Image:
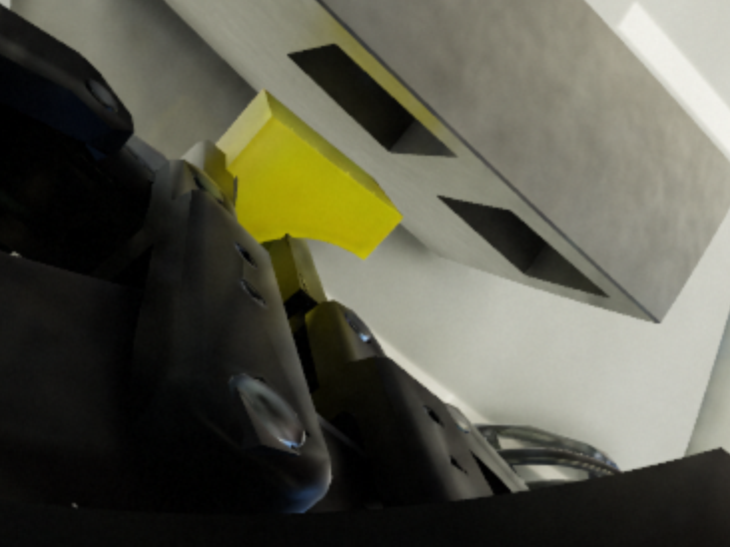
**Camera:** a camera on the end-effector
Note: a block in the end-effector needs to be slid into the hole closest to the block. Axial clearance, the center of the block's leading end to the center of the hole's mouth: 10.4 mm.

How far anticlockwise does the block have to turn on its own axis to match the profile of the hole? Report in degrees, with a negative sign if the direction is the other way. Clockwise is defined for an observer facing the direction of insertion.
-1
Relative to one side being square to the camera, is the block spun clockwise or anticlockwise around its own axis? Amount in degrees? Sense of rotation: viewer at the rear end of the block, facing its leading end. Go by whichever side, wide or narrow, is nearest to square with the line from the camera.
Clockwise, 13 deg
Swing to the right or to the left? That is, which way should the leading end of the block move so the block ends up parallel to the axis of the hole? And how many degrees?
0 deg
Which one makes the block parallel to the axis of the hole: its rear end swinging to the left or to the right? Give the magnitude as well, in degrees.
0 deg
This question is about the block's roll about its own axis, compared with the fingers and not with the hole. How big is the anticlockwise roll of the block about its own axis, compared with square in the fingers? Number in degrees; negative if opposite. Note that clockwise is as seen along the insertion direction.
+1
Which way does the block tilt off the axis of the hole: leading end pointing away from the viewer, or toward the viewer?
Toward
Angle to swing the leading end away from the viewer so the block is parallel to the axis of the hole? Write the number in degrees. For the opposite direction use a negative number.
+16
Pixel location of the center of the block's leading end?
(329, 146)
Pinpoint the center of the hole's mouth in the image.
(366, 103)
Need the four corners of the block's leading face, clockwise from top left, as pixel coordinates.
(266, 83), (374, 172), (405, 218), (272, 112)
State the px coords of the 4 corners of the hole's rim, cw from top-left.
(286, 54), (335, 39), (460, 159), (389, 152)
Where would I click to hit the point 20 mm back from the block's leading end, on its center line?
(260, 224)
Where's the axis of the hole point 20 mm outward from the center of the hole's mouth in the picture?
(296, 183)
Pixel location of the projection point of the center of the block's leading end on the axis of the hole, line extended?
(330, 144)
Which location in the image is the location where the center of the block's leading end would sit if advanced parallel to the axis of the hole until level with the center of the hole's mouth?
(364, 105)
